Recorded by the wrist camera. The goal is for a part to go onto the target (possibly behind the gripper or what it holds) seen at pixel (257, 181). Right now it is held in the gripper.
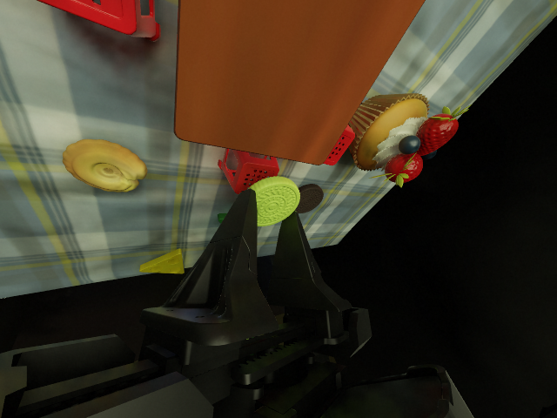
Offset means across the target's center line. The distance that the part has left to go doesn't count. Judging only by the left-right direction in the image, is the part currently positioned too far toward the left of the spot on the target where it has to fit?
No

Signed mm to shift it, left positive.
2.5 mm

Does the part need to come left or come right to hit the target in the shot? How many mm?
Left, 2.5 mm

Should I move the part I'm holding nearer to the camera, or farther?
I should move it nearer.
